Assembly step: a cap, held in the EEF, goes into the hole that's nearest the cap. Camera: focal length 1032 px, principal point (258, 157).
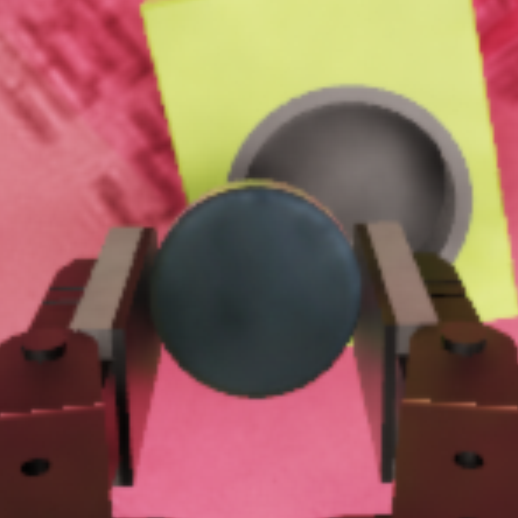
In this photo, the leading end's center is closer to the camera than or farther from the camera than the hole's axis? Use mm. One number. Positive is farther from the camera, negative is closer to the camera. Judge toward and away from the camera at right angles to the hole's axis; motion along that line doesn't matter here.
7.6

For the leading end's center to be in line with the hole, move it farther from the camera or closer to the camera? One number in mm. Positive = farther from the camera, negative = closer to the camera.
-7.6

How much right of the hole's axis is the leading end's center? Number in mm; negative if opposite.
-15.7

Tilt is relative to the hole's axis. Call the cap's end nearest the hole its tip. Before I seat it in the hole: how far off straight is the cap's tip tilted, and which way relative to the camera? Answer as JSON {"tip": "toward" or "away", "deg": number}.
{"tip": "away", "deg": 15.5}

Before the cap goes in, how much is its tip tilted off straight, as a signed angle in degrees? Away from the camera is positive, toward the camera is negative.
+15.5°

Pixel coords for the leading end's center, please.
(256, 278)

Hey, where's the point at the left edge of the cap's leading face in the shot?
(156, 285)

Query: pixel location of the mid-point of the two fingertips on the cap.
(256, 300)

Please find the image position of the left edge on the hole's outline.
(241, 213)

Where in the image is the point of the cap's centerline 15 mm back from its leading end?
(255, 291)

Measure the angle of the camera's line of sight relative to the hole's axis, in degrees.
19.3°

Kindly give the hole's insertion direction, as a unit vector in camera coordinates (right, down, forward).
[0.02, -0.28, 0.96]

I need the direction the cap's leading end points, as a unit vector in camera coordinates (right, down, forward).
[0.00, -0.01, 1.00]

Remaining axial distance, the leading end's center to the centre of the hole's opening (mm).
10.3 mm

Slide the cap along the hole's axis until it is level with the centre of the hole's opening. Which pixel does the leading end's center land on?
(257, 254)

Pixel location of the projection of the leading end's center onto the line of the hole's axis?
(352, 227)
